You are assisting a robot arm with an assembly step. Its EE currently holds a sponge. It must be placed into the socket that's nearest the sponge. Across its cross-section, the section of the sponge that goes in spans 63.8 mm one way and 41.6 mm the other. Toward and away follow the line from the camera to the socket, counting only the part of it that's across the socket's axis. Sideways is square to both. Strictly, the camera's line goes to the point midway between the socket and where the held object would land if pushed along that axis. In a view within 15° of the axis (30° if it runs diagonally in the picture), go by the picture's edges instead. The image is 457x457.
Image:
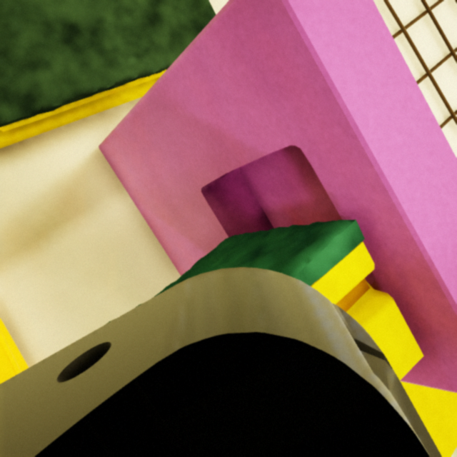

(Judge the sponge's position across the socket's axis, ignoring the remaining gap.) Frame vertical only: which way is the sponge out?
Toward the bottom
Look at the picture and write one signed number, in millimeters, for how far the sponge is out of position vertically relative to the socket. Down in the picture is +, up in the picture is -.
+20.4 mm
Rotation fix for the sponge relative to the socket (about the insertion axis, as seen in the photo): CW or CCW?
CCW
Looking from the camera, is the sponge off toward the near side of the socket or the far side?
Near side
